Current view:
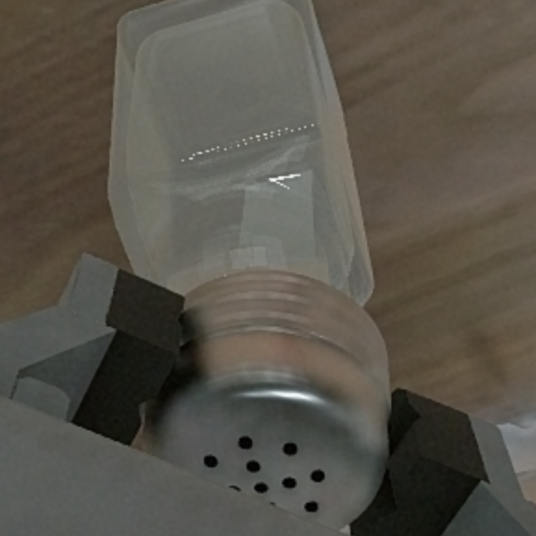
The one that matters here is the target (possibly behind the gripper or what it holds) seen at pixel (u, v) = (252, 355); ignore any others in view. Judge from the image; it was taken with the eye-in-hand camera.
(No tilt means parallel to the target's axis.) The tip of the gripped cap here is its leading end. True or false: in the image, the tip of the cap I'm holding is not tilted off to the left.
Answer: True
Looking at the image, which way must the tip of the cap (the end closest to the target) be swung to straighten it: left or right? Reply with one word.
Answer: left
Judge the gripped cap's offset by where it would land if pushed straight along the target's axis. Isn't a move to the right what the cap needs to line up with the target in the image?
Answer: No
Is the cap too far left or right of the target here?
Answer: right
